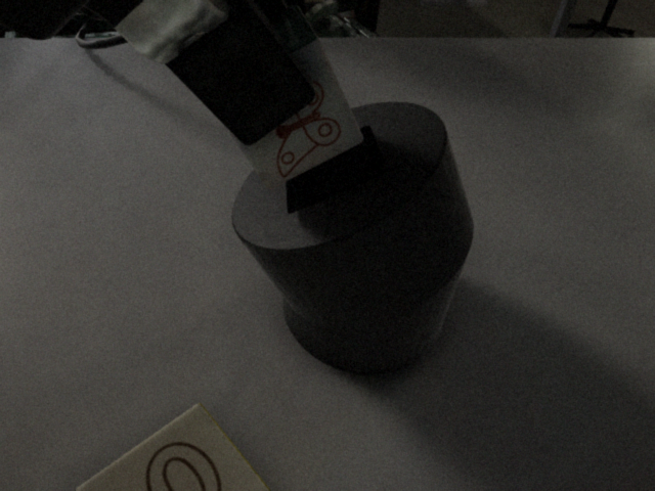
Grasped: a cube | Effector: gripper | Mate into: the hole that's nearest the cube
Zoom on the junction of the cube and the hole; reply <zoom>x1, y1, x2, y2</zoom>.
<zoom>230, 30, 430, 230</zoom>
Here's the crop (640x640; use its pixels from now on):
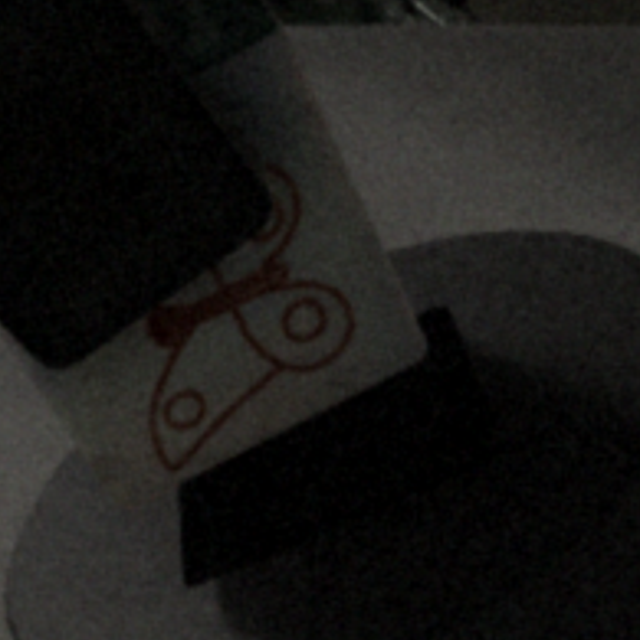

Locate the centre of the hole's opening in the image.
(323, 437)

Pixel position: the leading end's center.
(243, 354)

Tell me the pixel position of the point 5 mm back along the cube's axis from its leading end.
(219, 312)

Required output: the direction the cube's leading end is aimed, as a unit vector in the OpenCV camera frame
[0.40, 0.62, 0.68]

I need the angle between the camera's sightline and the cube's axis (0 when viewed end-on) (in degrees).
60°

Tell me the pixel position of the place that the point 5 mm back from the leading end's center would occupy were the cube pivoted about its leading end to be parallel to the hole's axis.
(219, 309)

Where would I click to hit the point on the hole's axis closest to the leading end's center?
(274, 340)

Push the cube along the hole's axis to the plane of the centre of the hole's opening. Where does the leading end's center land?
(294, 450)

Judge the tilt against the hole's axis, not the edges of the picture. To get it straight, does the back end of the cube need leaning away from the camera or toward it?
Away from the camera

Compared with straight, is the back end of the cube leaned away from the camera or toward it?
Toward the camera

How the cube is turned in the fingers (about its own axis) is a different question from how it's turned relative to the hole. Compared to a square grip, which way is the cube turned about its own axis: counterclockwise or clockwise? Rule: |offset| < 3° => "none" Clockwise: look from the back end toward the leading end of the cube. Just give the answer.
Counterclockwise

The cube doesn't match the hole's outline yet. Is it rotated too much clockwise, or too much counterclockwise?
It's rotated too much counterclockwise.

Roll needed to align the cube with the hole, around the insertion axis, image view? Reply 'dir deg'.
cw 5

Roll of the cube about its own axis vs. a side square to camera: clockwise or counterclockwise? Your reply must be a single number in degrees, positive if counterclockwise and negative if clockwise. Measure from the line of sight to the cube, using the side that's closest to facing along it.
-4
